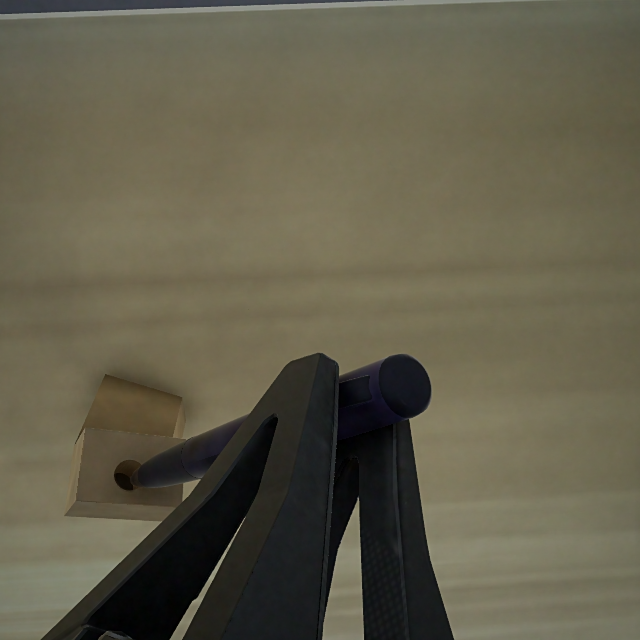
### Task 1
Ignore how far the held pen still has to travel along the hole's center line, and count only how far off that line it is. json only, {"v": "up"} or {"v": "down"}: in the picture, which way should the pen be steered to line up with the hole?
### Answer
{"v": "up"}
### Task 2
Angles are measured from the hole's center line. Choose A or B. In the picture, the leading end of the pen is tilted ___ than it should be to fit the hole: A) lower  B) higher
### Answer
B
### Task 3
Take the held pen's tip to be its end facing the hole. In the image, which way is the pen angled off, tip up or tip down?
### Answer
Tip up
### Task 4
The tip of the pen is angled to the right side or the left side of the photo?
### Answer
It is angled to the left side.
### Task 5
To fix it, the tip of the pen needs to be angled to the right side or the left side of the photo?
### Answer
It needs to be angled to the right side.
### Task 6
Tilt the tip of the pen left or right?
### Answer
Right
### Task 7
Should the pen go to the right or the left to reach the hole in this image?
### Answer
The left
